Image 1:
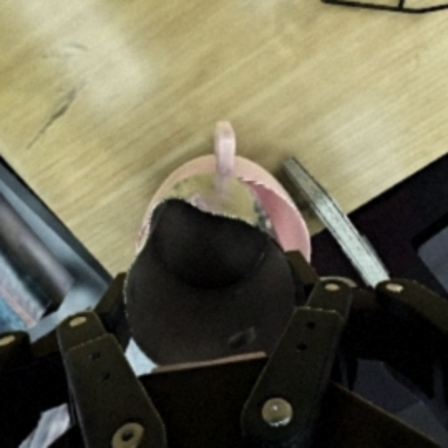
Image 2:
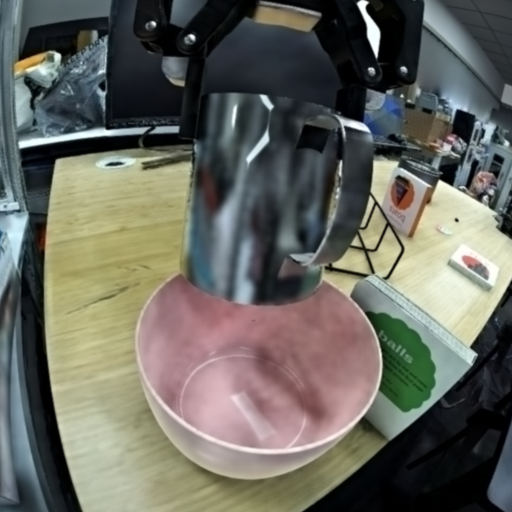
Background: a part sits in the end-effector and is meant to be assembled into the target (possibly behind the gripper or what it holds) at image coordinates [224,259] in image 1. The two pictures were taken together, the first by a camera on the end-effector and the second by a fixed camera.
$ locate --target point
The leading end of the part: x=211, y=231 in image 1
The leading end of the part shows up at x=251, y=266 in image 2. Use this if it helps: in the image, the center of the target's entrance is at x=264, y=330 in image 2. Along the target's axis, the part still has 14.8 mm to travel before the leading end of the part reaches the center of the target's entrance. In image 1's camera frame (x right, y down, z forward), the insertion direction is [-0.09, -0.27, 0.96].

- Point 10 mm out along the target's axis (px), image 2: x=268, y=316
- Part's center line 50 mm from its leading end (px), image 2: x=263, y=174
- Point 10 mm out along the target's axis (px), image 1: x=225, y=267
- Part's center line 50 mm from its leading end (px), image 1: x=211, y=263

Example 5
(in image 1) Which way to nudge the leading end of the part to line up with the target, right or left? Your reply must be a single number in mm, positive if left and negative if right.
-7.6

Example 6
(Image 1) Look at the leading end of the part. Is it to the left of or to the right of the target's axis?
Left

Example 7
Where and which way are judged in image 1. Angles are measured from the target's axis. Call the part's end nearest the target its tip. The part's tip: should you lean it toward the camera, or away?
toward

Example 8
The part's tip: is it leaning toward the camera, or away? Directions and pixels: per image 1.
away
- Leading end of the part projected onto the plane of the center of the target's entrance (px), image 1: x=210, y=220

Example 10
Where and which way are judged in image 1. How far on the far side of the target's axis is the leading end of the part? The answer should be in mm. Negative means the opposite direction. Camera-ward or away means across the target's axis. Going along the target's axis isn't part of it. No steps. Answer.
-31.5
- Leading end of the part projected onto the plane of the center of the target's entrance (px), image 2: x=247, y=287
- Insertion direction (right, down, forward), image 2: [-0.14, 0.82, 0.55]
